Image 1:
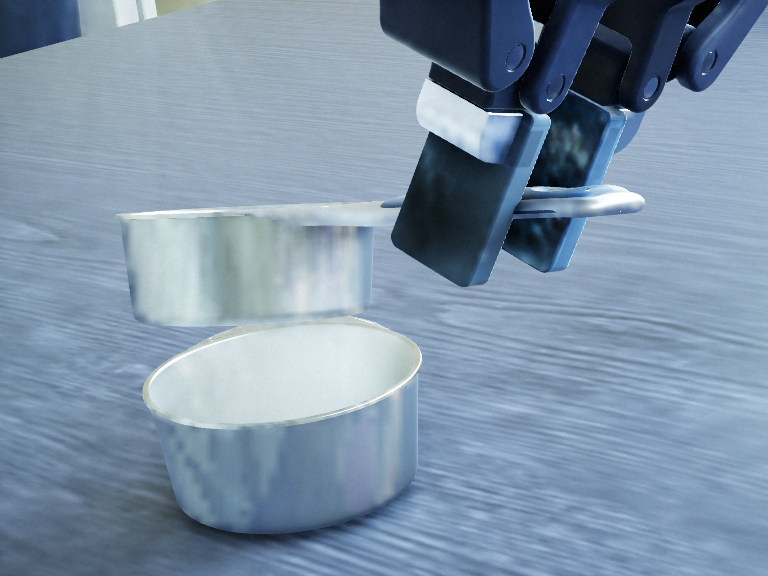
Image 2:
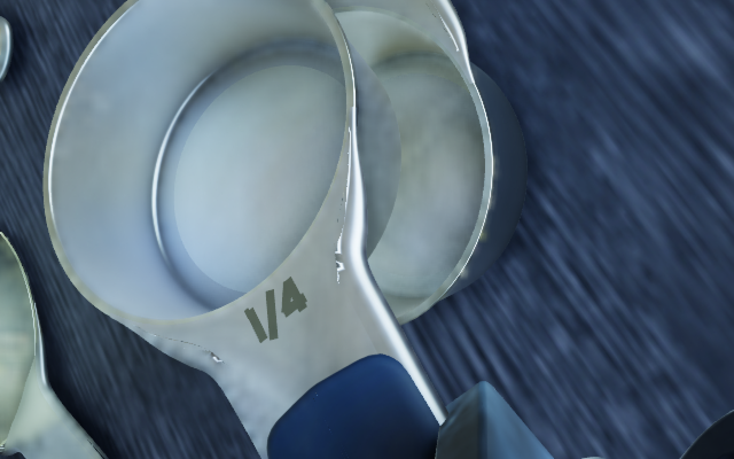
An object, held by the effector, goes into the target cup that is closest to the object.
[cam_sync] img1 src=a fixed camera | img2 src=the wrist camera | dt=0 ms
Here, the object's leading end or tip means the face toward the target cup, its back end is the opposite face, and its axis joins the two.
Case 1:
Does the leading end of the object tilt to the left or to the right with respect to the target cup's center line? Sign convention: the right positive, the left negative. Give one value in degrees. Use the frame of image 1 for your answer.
-5.1
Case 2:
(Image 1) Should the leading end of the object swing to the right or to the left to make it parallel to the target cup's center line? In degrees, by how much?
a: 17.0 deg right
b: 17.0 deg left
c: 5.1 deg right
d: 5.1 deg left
c
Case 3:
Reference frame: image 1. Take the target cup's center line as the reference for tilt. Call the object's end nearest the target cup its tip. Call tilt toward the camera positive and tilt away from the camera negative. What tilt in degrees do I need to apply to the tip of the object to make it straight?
-14.1°
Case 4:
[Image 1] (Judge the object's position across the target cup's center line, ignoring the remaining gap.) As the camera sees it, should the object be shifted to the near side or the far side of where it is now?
the far side
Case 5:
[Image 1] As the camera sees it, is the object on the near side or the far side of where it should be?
the near side
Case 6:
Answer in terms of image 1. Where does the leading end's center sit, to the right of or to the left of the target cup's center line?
Left
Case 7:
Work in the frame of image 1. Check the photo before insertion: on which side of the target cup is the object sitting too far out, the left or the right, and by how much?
The left, 5.0 mm
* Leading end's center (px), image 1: (252, 316)
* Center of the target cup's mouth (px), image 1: (282, 370)
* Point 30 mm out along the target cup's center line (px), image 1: (265, 248)
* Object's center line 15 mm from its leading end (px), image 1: (249, 251)
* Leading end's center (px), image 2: (269, 177)
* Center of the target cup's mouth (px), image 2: (338, 171)
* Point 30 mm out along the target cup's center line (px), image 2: (233, 164)
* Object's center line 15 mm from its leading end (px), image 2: (220, 153)
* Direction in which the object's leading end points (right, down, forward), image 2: [0.43, 0.20, 0.88]
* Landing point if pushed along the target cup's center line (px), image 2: (317, 179)
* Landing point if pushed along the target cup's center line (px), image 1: (261, 376)
